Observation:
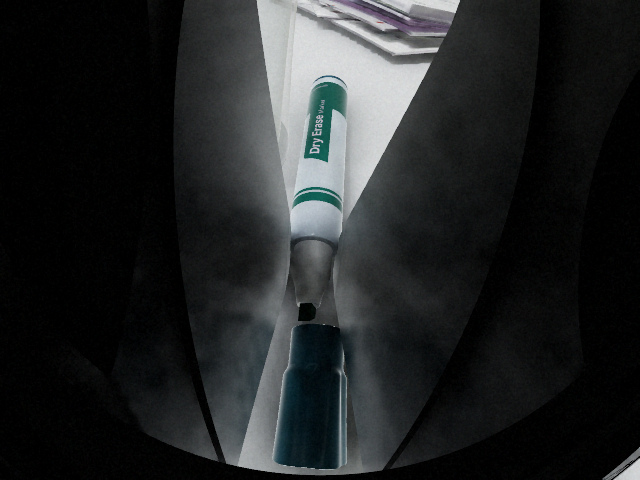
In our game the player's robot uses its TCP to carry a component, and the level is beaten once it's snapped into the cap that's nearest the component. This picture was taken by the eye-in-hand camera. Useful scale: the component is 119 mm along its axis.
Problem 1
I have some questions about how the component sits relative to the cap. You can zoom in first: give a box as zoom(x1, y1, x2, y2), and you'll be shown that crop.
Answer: zoom(250, 230, 390, 370)
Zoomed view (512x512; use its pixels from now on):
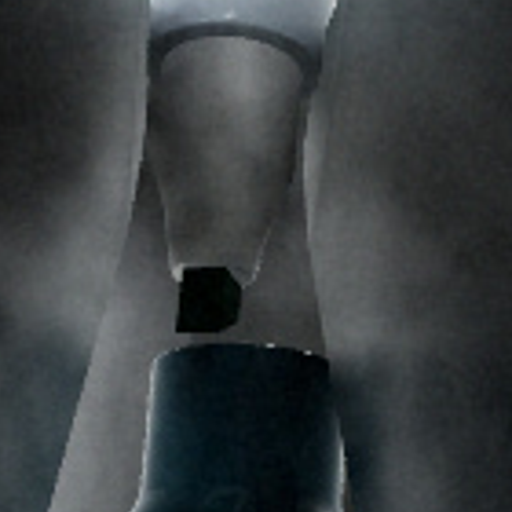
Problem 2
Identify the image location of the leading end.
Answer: [203, 338]
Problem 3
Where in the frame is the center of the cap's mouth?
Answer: [249, 369]
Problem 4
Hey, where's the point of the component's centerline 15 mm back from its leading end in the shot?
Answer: [220, 157]
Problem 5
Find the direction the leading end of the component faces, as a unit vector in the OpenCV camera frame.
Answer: [-0.07, 0.84, -0.54]
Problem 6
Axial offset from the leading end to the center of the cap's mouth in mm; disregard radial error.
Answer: 2.2 mm
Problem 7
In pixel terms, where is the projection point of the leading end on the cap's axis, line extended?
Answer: [251, 340]
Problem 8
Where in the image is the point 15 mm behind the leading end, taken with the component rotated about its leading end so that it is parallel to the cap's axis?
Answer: [218, 157]
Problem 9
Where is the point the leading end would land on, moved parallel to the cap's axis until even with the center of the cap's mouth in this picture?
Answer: [201, 367]
